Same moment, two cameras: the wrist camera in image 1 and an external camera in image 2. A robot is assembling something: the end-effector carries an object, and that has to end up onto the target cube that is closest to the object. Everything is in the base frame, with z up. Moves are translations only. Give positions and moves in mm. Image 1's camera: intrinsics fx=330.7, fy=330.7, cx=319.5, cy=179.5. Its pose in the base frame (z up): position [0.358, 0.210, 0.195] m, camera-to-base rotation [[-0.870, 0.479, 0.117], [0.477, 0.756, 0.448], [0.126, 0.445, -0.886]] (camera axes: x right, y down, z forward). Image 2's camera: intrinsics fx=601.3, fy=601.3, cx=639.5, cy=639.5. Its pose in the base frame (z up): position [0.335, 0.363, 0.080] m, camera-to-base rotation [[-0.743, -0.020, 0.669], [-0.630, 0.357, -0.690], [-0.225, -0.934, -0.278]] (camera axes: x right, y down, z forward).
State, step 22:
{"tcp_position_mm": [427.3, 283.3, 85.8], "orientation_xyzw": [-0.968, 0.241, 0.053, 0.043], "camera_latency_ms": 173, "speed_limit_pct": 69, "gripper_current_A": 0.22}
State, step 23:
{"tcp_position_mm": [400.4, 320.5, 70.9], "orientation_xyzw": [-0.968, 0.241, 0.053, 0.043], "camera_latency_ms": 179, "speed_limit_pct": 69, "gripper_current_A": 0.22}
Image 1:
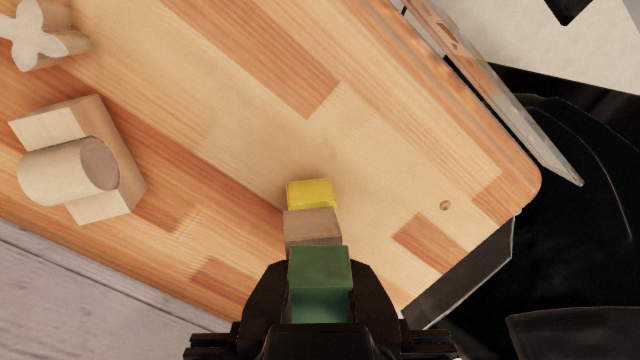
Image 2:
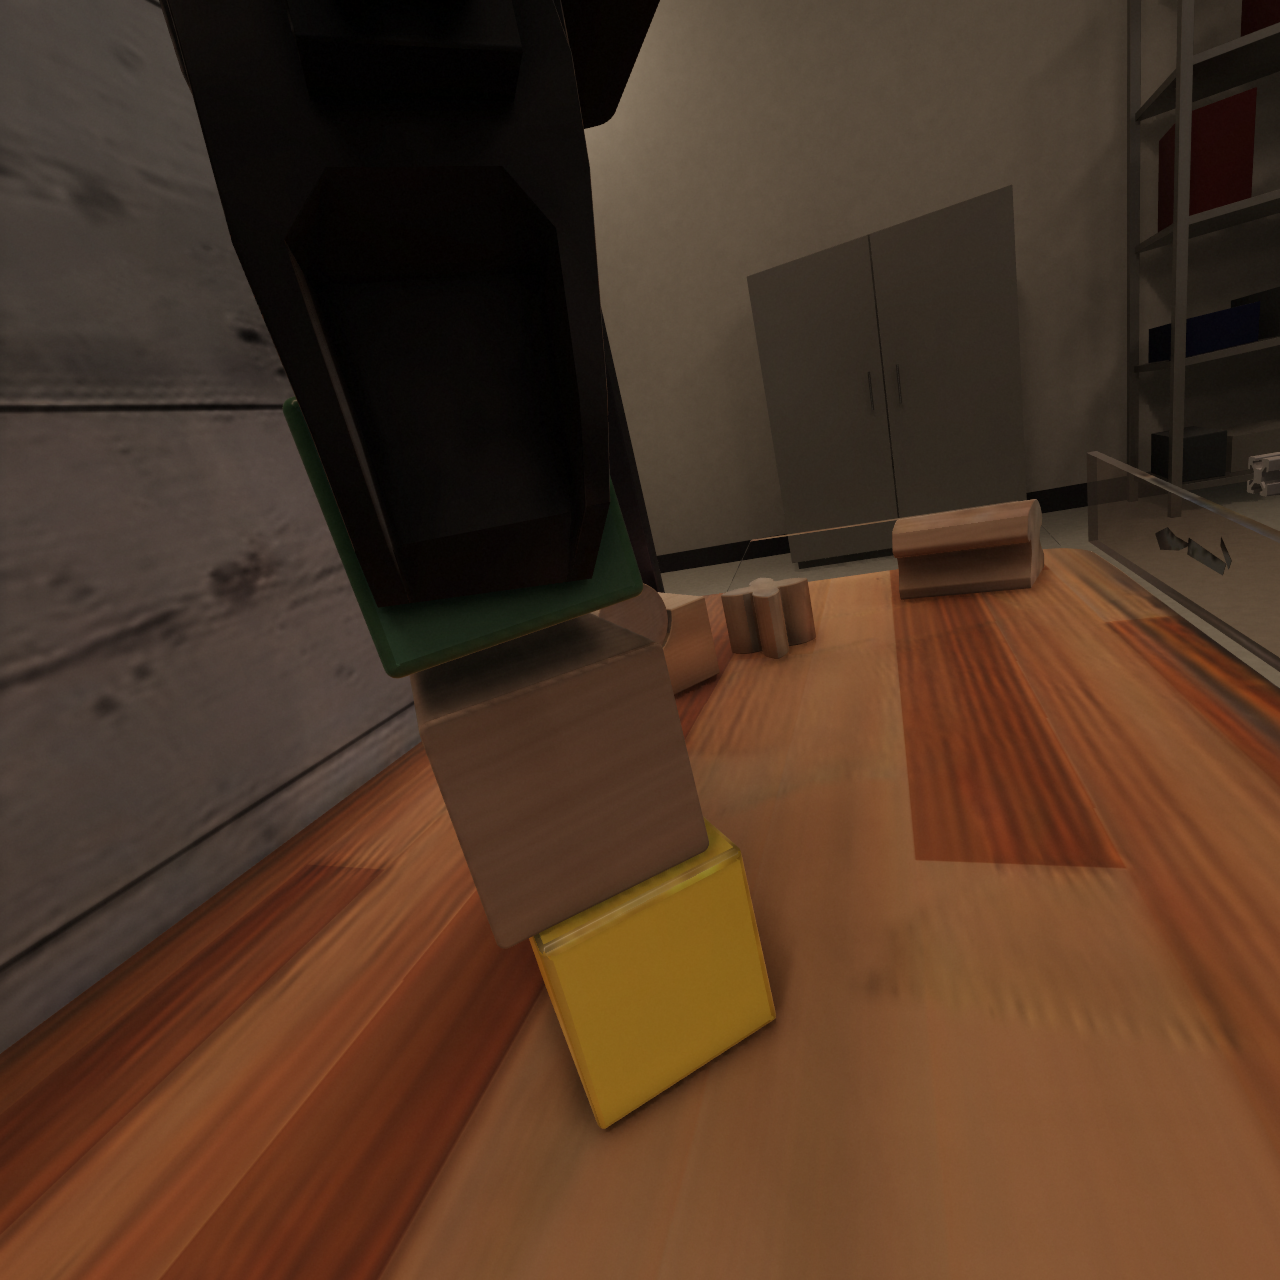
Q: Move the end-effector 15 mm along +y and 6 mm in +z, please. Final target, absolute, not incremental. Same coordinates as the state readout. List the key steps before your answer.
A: Now at [400.4, 320.5, 70.9]
Move by [0.0, 15.0, 6.0]
x: 400.4 + 0.0 = 400.4
y: 320.5 + 15.0 = 335.5
z: 70.9 + 6.0 = 76.9
Answer: [400.4, 335.5, 76.9]

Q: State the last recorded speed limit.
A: 69%

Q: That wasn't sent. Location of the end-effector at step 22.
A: [427.3, 283.3, 85.8]
